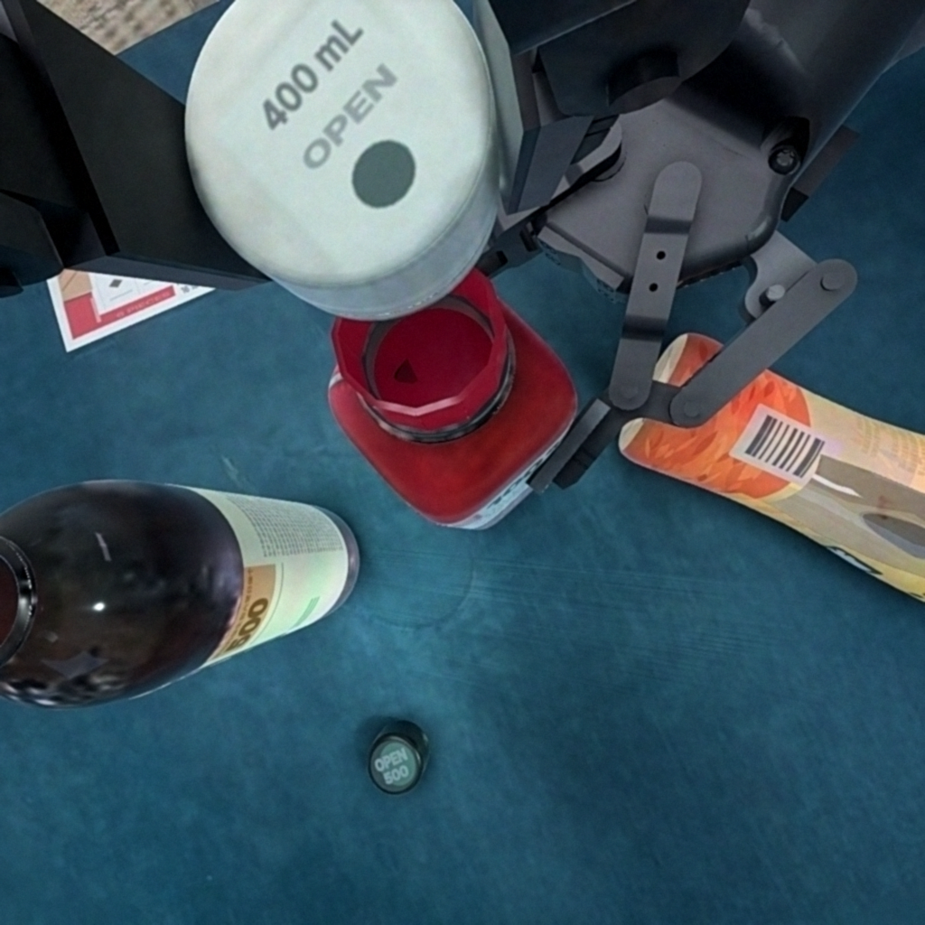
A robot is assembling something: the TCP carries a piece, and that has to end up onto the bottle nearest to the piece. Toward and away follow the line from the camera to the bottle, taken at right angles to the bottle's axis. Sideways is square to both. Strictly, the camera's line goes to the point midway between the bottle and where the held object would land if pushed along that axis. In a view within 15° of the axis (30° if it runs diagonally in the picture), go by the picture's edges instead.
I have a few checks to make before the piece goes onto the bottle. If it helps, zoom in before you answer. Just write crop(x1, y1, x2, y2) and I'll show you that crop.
crop(180, 10, 670, 500)
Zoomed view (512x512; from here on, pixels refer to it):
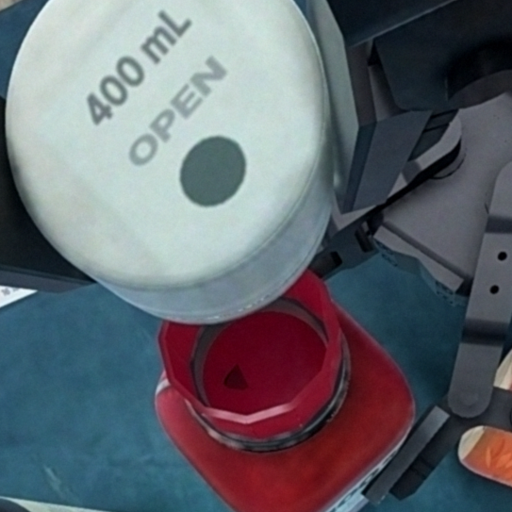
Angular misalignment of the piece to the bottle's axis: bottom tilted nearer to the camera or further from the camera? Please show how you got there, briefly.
If it were straight, the piece would be seen about 41° from end-on
It's seen about 31° from end-on
Its top leans 41 - 31 = 10° nearer to the camera, so its bottom points further from the camera
Answer: further
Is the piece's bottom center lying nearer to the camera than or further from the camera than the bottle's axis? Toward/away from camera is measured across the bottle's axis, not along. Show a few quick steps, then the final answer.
Bottom at (202, 191), bottle at (246, 333)
Gap along the axis ≈ 19.8 mm
Pushed straight on, it lands at (233, 264)
Its miss has a component of 68.1 px further from the camera
Scale that way ≈ 4.8 px/mm
Offset = 68.1 / 4.8 = 14.2 mm
Answer: further
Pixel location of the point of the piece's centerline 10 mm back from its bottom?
(180, 153)
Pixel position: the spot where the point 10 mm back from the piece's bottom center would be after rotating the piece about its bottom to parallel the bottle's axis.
(179, 138)
